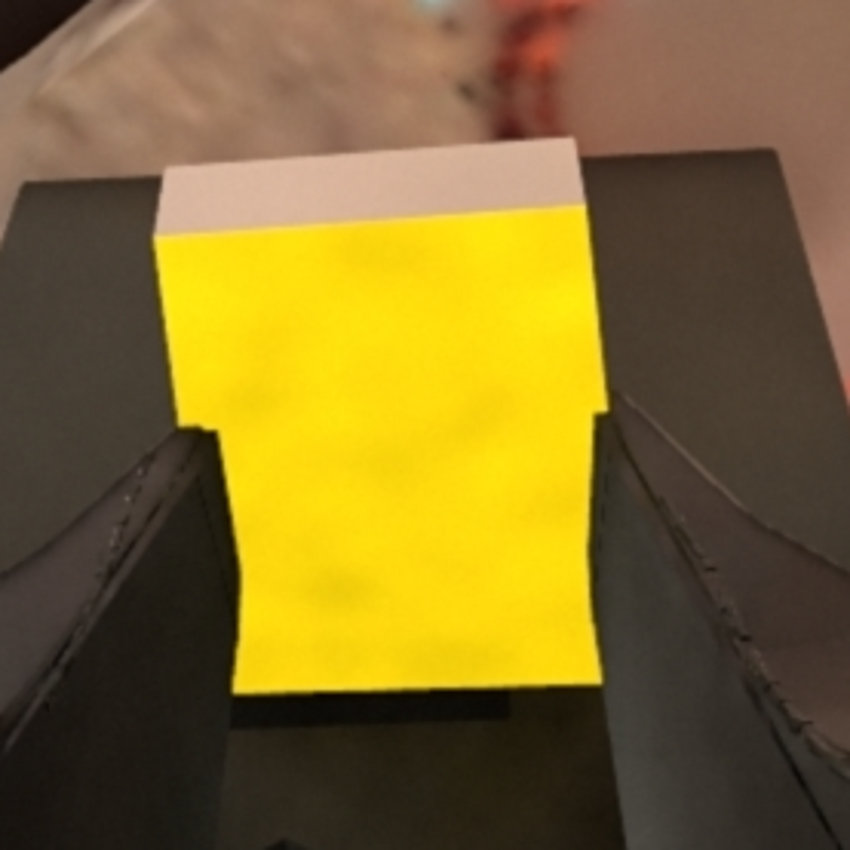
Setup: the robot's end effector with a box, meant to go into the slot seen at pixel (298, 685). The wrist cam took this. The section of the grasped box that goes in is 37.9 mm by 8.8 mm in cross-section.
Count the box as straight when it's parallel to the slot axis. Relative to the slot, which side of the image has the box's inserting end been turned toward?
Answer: Left

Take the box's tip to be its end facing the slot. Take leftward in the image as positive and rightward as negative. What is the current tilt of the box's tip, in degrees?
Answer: 3°

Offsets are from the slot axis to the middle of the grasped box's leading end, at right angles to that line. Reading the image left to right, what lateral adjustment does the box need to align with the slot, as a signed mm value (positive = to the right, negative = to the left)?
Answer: -11.9 mm

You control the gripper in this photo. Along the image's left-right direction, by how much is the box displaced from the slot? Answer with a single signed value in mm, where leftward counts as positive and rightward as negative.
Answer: -11.9 mm

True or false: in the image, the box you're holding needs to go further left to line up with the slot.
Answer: True

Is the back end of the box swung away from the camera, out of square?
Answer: No

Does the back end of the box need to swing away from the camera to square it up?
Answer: Yes

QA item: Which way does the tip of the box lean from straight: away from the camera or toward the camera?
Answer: The tip leans 2° away from the camera.

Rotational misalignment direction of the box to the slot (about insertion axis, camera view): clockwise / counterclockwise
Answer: counterclockwise

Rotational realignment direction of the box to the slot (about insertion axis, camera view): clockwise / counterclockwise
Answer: clockwise
